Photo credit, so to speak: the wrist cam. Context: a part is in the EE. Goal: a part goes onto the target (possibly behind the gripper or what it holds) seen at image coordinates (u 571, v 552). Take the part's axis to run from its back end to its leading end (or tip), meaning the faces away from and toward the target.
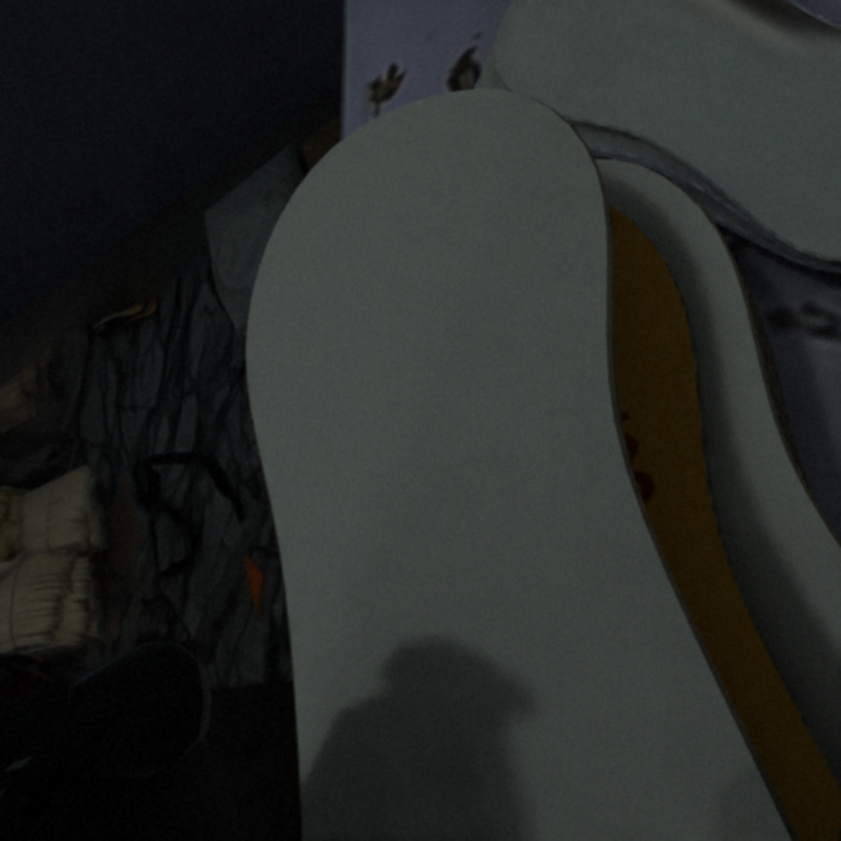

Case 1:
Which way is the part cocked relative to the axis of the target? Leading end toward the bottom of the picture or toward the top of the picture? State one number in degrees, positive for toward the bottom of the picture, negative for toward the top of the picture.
13.9
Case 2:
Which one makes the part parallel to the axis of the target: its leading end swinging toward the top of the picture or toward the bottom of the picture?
up
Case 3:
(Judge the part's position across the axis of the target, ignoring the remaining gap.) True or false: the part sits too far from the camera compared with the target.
True
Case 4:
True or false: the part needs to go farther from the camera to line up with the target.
False
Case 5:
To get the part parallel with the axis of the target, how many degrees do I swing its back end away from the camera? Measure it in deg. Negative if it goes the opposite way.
1.4
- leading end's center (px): (436, 468)
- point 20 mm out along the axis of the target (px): (533, 534)
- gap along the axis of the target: 51.9 mm
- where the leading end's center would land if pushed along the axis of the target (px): (559, 531)
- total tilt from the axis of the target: 13.9°
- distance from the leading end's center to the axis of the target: 5.5 mm
